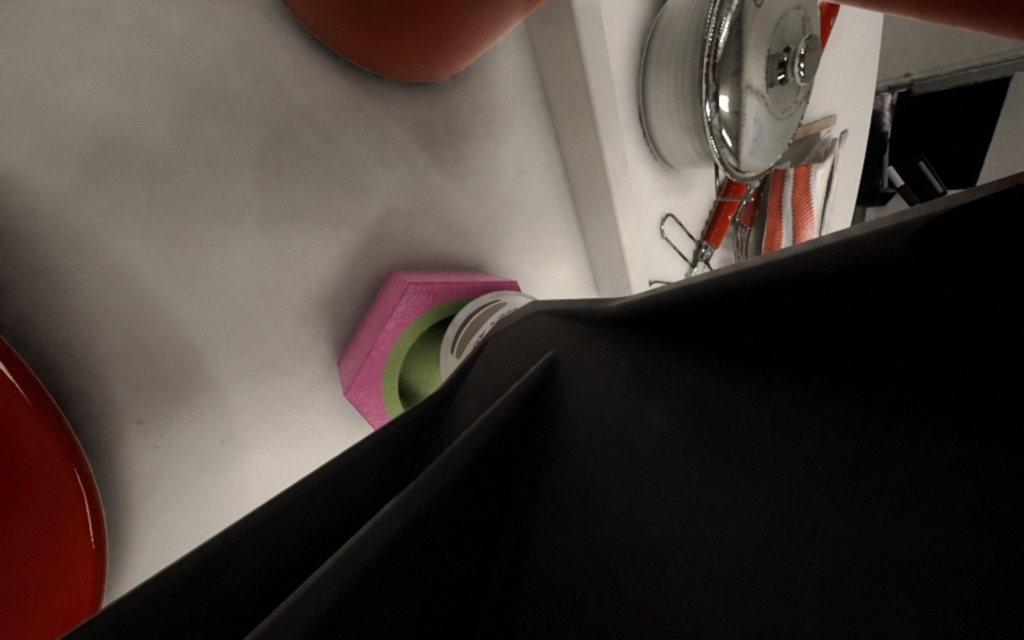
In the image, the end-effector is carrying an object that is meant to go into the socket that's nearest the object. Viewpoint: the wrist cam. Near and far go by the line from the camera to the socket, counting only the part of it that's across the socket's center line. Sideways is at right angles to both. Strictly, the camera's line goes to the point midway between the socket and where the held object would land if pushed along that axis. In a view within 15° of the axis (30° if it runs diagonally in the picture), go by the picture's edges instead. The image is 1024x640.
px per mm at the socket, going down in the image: 2.8
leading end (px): [505, 355]
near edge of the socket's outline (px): [416, 338]
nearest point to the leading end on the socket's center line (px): [474, 384]
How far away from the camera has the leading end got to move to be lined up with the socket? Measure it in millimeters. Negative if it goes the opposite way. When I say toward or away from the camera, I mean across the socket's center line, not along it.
-2.2
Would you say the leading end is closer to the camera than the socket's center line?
no
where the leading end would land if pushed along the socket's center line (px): [493, 347]
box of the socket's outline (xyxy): [398, 312, 519, 434]
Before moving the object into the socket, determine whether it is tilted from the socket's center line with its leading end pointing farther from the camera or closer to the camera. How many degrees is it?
14° farther
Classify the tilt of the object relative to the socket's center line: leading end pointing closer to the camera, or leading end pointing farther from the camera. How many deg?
14° farther
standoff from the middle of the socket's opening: 8.5 mm
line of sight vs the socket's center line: 34°
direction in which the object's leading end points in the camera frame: [-0.35, -0.12, 0.93]
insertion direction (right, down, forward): [-0.52, -0.26, 0.82]
